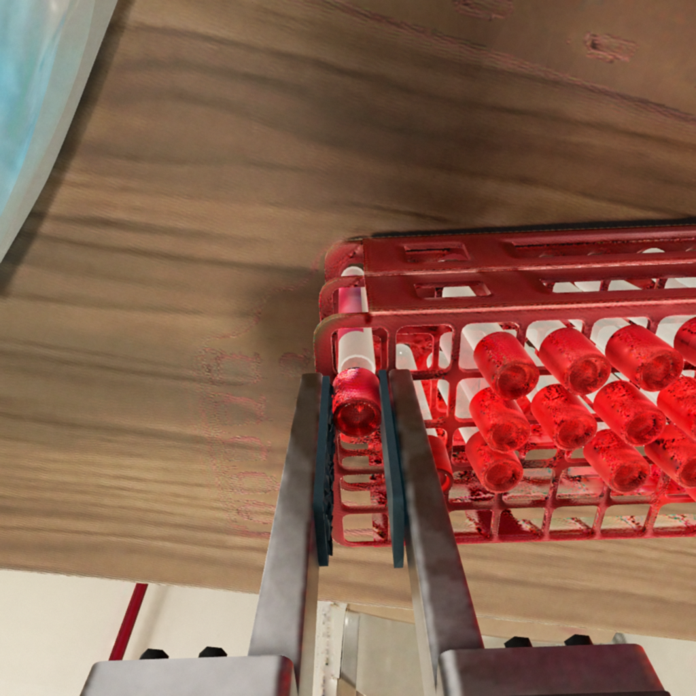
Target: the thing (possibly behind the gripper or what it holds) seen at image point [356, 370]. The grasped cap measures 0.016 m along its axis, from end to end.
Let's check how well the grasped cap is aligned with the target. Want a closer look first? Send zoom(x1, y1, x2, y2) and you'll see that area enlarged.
zoom(290, 340, 400, 450)
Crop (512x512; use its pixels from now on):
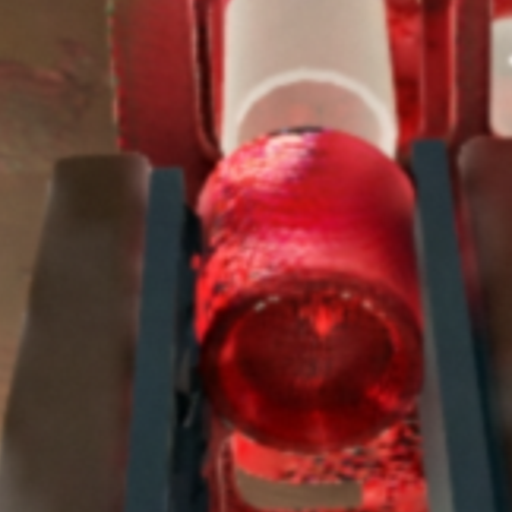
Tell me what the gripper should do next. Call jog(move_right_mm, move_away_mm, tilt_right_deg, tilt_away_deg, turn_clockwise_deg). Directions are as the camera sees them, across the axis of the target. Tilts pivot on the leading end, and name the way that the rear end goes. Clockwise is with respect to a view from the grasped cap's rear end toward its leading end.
jog(0.3, -5.0, 0, 2, 0)
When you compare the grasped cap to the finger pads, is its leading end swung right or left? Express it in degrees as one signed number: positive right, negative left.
0
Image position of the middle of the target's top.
(309, 142)
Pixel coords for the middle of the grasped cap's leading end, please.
(307, 219)
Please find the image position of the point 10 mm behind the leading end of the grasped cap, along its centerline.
(311, 307)
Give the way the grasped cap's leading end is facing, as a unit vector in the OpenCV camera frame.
[-0.01, -0.48, 0.88]
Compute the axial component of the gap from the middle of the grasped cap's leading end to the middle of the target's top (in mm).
1.5
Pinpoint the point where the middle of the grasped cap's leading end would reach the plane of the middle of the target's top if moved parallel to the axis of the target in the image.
(307, 206)
